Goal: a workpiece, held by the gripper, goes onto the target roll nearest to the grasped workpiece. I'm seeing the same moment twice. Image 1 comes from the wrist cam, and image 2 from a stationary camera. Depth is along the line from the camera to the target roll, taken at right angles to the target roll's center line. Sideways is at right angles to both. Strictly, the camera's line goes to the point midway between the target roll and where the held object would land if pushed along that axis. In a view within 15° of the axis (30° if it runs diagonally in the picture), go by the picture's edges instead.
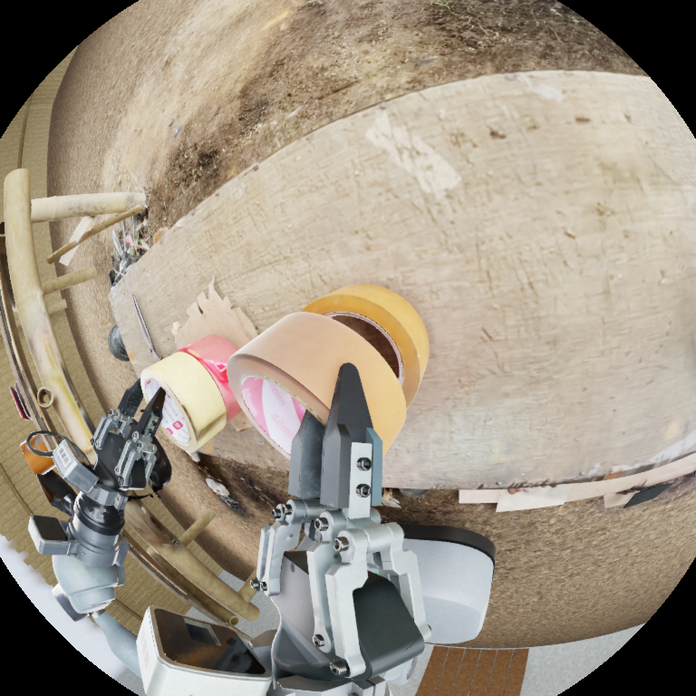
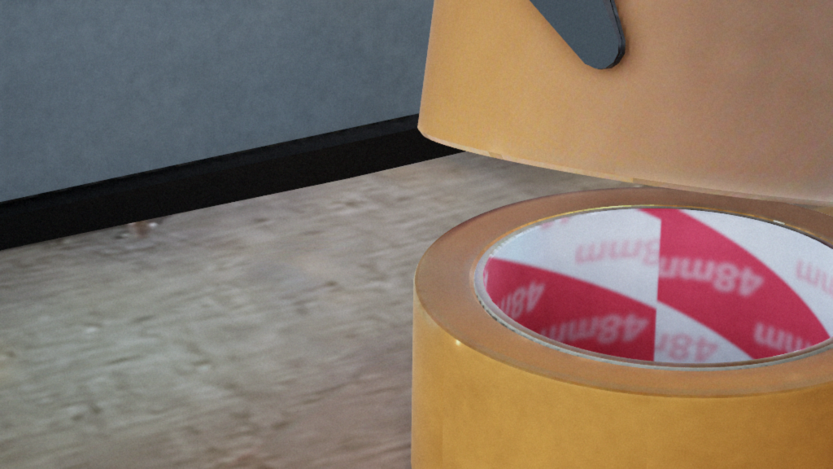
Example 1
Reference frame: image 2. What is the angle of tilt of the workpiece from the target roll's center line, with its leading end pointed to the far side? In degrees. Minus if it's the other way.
-17

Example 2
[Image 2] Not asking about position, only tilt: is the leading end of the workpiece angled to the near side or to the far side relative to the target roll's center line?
Near side

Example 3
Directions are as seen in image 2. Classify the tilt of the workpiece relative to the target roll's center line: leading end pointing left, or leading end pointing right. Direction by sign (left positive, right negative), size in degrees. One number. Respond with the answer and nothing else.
5
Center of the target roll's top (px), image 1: [347, 366]
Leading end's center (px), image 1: [332, 383]
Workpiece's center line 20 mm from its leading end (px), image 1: [313, 404]
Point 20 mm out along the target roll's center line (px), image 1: [335, 379]
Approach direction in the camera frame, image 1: [0.39, -0.37, 0.84]
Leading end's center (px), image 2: [679, 166]
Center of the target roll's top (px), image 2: [673, 280]
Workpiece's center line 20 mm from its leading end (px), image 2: [693, 66]
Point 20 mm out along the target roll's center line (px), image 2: [678, 188]
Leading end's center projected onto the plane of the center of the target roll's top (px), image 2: [673, 279]
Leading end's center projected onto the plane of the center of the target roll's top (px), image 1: [347, 367]
